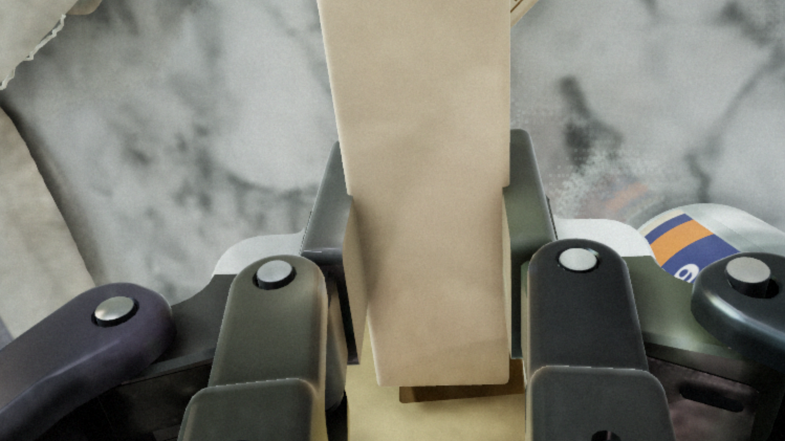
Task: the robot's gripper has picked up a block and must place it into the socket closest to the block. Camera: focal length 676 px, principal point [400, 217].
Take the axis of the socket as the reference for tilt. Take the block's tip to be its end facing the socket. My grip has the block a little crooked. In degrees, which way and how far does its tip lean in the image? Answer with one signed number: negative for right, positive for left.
5°
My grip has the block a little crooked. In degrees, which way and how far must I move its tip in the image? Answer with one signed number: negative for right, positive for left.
-5°
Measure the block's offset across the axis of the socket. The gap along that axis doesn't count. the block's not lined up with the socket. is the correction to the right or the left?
to the right
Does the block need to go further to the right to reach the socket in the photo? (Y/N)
Y
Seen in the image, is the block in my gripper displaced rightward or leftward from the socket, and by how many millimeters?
Leftward, 3.4 mm
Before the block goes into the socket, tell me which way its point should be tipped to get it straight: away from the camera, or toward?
Away
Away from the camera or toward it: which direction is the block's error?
Toward the camera.
